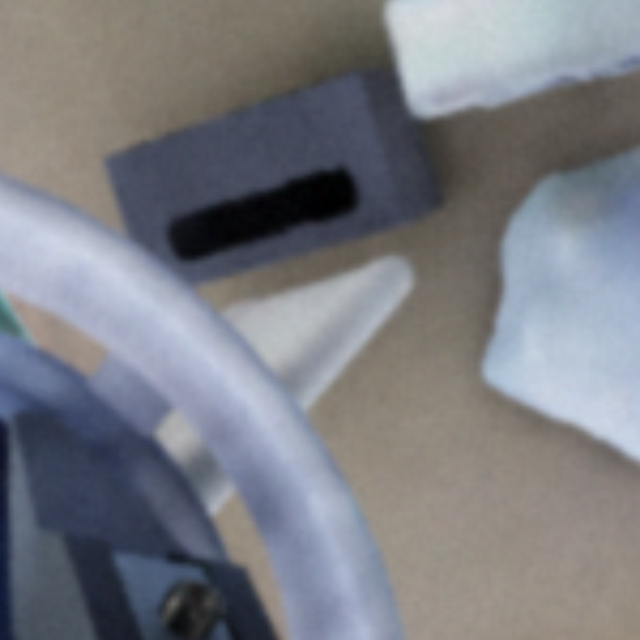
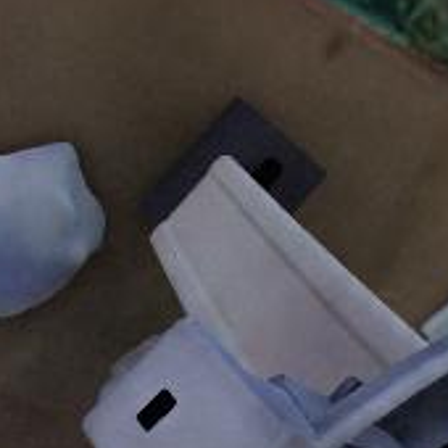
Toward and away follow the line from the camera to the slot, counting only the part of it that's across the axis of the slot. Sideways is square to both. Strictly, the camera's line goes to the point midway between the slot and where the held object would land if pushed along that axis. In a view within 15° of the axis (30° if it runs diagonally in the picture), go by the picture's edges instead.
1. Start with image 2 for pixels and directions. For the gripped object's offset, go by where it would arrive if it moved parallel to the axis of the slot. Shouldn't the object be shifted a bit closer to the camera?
No
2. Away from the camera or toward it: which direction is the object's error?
Toward the camera.
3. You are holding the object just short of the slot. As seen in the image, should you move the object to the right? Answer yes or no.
Yes
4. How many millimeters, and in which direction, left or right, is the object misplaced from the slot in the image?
16.0 mm, left
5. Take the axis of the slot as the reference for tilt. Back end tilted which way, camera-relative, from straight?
Toward the camera.
